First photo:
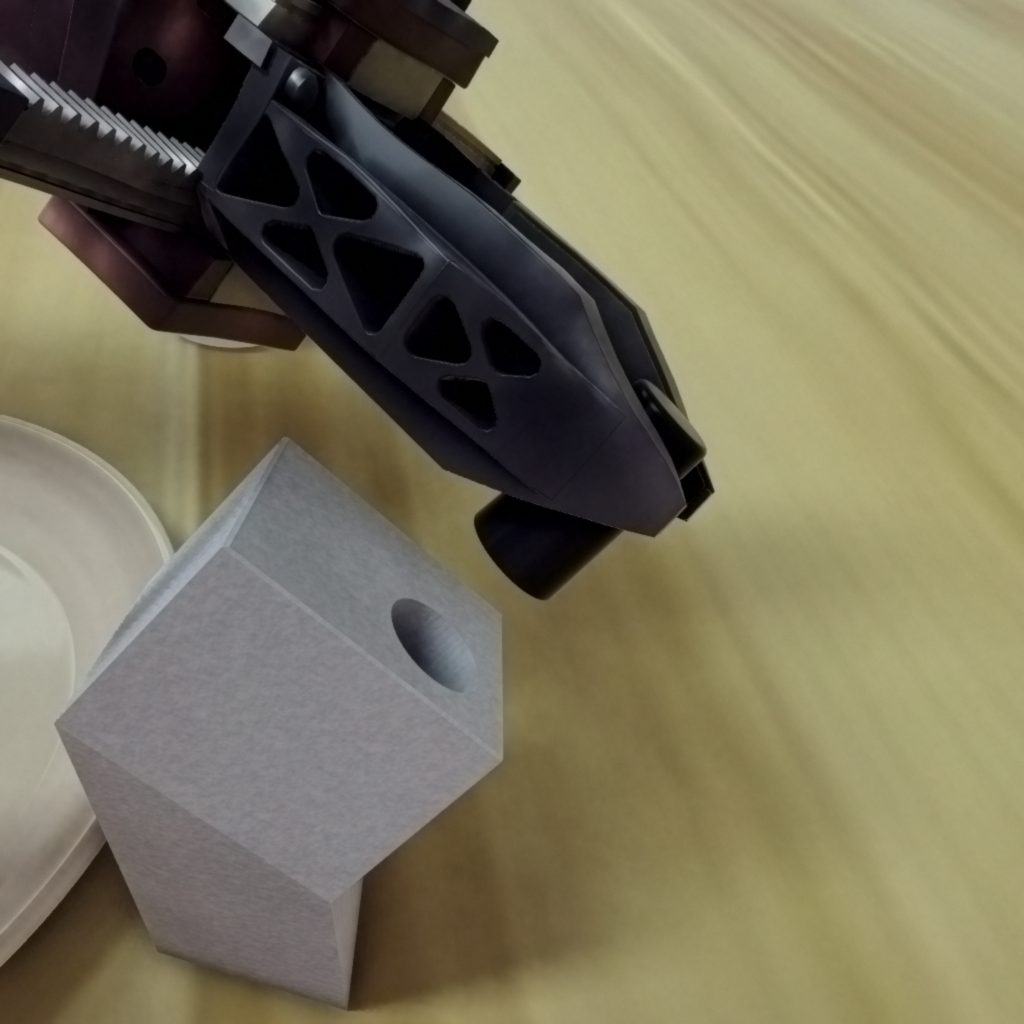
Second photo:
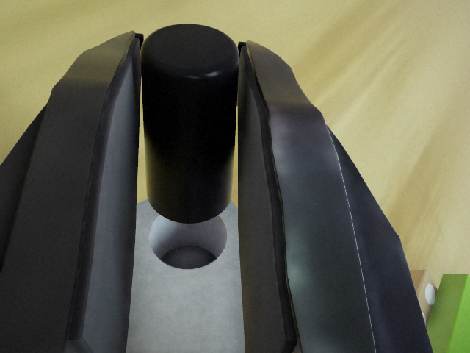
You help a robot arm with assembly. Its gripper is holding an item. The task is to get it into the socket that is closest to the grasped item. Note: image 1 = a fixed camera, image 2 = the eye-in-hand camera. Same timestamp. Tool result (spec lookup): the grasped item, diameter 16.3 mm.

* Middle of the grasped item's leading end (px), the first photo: [513, 556]
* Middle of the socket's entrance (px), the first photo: [435, 644]
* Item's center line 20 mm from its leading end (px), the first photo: [617, 465]
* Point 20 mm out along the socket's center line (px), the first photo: [530, 558]
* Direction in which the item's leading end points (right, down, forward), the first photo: [-0.71, 0.63, 0.30]
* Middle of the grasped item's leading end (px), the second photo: [189, 189]
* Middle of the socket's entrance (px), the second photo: [188, 234]
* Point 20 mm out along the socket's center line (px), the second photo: [188, 176]
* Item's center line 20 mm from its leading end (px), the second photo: [190, 106]
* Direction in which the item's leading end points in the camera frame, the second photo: [-0.08, 0.67, 0.73]
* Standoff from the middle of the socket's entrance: 18.3 mm
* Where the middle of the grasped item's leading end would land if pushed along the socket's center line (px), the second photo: [189, 241]
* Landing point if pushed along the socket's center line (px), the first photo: [427, 634]
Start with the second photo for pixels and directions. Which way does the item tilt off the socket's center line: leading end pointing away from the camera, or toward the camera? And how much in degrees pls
Toward, 1 deg
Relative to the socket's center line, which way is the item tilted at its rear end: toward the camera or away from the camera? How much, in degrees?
Away, 1 deg
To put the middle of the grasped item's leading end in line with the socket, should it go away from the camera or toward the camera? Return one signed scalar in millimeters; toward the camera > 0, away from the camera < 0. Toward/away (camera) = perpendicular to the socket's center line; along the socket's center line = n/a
-1.9
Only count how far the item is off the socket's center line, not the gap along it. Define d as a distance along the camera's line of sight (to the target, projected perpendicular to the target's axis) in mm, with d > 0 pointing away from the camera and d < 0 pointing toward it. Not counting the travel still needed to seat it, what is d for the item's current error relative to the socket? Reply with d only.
-1.9
